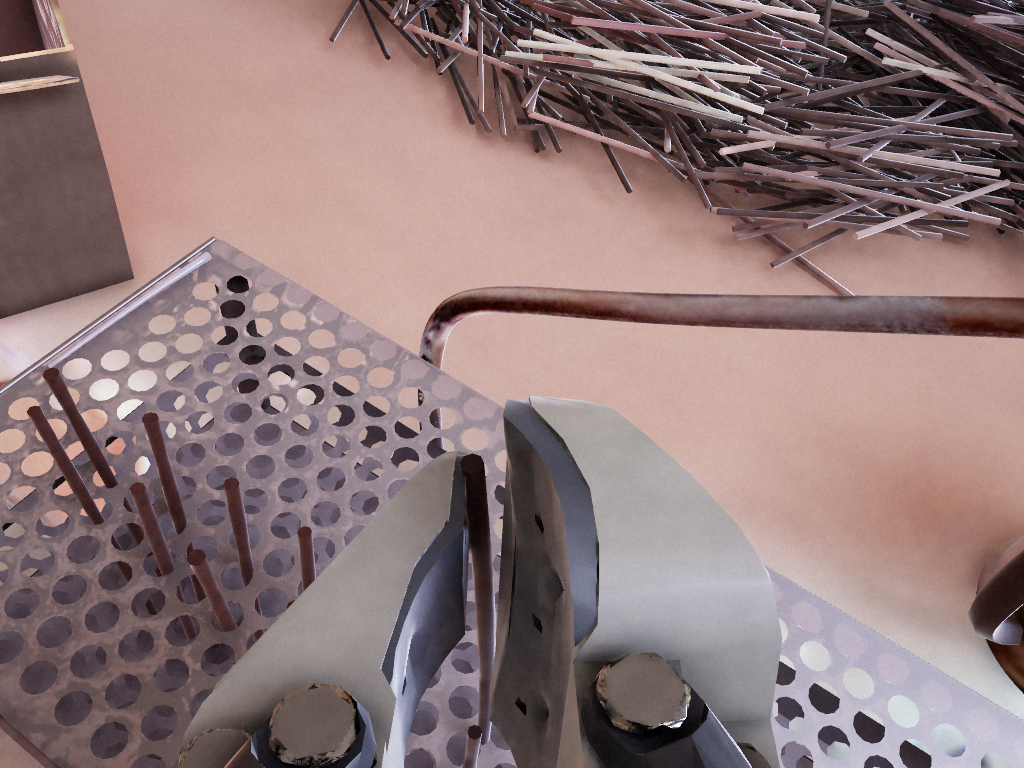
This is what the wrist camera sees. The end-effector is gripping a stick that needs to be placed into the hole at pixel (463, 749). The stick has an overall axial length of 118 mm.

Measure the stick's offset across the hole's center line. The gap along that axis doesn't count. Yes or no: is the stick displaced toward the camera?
No

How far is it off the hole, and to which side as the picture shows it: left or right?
3.9 mm to the right

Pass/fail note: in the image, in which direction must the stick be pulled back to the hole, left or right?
Left

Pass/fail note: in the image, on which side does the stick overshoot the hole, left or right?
Right

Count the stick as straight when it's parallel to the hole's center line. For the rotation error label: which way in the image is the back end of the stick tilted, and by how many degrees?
Left, 5°

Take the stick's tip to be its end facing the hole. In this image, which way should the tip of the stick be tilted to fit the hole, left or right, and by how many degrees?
Left, 5 degrees
